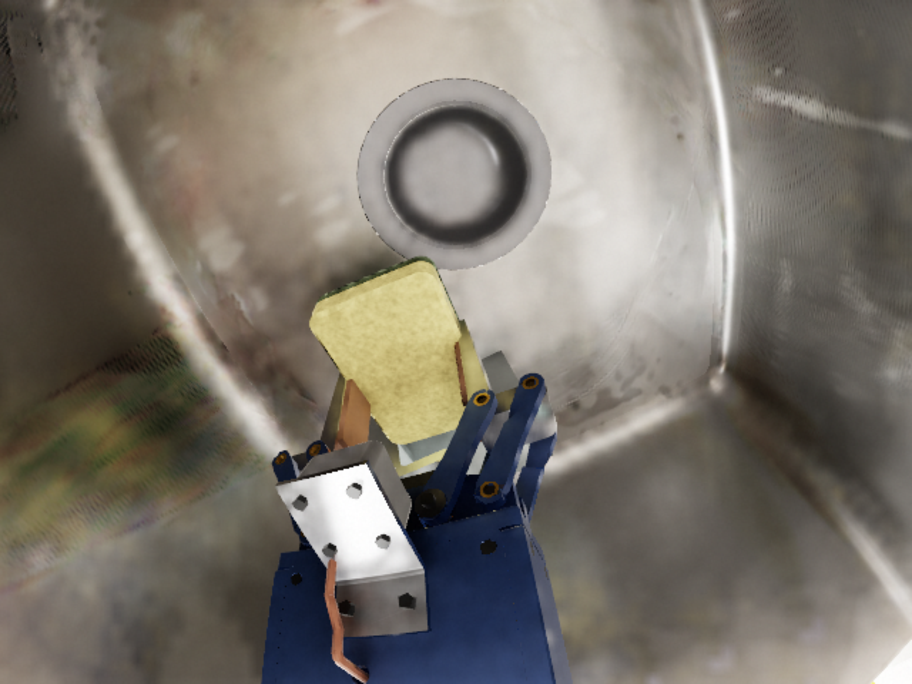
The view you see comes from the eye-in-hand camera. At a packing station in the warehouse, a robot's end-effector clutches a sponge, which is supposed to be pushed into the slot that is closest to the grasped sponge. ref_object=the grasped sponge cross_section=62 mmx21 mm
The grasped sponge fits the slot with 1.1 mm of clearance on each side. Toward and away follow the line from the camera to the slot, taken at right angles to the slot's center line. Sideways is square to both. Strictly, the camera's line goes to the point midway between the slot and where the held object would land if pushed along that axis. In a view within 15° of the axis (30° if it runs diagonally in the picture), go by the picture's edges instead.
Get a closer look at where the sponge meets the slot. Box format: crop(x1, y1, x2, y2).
crop(260, 250, 570, 560)
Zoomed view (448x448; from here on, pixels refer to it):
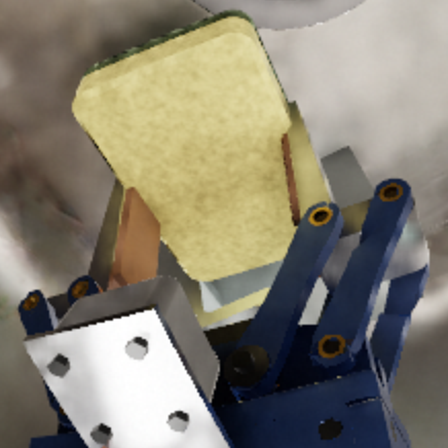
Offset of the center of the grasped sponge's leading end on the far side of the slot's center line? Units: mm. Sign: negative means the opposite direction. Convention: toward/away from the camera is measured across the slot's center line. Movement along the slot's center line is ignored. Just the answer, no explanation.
6
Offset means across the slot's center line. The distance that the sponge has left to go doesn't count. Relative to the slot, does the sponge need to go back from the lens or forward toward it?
Forward toward the lens, 6 mm.
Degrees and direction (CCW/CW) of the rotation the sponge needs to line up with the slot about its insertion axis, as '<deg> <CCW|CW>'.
8 CCW
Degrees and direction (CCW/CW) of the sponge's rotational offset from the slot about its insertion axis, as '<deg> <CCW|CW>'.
8 CW
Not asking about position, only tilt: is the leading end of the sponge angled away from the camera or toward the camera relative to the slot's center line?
Away
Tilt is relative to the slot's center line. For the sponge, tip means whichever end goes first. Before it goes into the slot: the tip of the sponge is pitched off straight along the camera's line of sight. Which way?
Away from the lens
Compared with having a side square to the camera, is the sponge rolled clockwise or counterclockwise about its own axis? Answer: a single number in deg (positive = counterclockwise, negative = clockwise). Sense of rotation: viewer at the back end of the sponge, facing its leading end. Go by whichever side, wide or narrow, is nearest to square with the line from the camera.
-18
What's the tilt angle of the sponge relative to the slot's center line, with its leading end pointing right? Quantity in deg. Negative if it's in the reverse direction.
-1
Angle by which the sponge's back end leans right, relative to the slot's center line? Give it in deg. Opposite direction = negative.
1
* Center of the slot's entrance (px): (273, 262)
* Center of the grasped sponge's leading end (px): (265, 248)
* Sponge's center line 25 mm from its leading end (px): (241, 206)
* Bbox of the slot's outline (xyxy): [199, 211, 355, 314]
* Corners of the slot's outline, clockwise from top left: (199, 274), (339, 211), (355, 247), (204, 314)
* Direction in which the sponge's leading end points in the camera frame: [0.34, 0.74, 0.57]
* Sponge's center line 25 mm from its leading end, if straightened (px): (238, 204)
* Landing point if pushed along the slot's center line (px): (268, 253)
